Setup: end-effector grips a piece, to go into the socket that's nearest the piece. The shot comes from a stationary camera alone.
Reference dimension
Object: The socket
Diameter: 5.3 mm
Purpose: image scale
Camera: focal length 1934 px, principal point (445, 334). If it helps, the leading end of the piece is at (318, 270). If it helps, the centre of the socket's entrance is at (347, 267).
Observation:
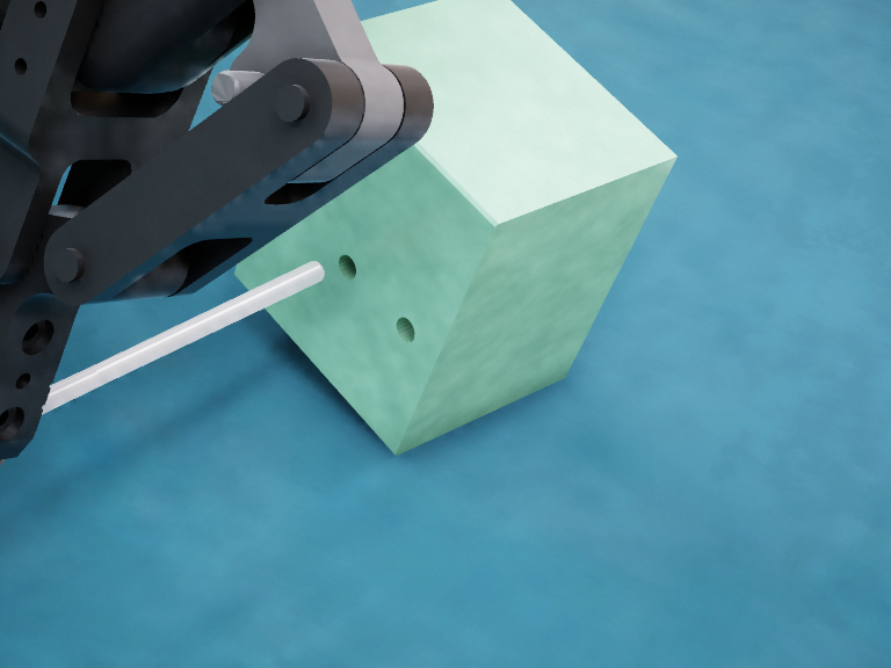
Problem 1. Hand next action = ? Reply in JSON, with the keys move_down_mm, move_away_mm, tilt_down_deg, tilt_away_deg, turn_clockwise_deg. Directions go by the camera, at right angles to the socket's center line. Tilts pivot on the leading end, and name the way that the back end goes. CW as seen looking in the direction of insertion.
{"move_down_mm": 1.5, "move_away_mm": -0.4, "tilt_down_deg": -4, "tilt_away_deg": 5, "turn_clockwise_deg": 0}
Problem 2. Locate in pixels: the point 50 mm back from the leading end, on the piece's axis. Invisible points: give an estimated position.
(131, 359)
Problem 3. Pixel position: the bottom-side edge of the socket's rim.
(352, 279)
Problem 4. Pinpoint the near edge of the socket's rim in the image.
(354, 264)
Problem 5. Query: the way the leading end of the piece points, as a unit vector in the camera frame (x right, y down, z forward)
[0.64, -0.35, 0.68]
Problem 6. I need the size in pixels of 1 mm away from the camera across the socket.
2.9
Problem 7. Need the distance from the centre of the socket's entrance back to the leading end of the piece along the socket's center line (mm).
6.8 mm
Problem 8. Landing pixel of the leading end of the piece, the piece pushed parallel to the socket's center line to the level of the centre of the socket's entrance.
(343, 260)
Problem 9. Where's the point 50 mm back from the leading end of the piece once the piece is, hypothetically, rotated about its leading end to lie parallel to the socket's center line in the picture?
(112, 346)
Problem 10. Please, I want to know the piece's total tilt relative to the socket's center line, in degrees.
6°
